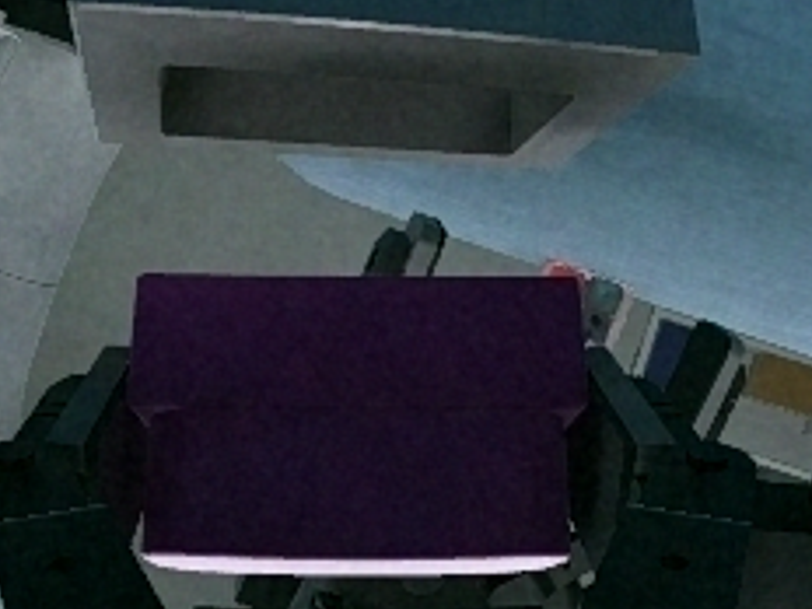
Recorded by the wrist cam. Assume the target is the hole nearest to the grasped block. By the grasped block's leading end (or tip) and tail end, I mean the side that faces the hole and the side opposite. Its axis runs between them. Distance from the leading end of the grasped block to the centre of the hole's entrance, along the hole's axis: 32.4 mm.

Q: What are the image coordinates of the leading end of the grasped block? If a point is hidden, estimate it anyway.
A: [356, 312]
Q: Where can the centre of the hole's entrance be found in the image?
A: [357, 115]
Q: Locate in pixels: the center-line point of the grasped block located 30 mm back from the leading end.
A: [356, 508]
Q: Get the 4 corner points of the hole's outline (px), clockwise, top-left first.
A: [159, 64], [578, 95], [510, 156], [159, 135]
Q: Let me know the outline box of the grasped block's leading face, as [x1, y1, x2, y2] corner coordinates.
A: [134, 271, 581, 342]
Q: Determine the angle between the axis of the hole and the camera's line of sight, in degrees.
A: 70°
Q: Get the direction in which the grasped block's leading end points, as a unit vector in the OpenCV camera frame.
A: [0.01, -0.88, 0.48]
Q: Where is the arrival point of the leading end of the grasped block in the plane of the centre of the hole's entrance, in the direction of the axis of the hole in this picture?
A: [357, 112]
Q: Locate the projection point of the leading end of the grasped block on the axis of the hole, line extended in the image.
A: [356, 314]
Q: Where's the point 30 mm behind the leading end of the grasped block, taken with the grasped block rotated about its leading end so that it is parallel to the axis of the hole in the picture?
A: [354, 509]
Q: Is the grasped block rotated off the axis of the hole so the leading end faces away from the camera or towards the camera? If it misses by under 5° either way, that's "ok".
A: away
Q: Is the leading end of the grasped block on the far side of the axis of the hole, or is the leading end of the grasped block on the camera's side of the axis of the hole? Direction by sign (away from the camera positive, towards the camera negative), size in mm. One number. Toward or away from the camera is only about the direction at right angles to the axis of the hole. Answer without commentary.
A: -2
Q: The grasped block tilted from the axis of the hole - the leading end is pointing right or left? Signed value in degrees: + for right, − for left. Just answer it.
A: 0
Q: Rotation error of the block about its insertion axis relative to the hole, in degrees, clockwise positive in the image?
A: -10
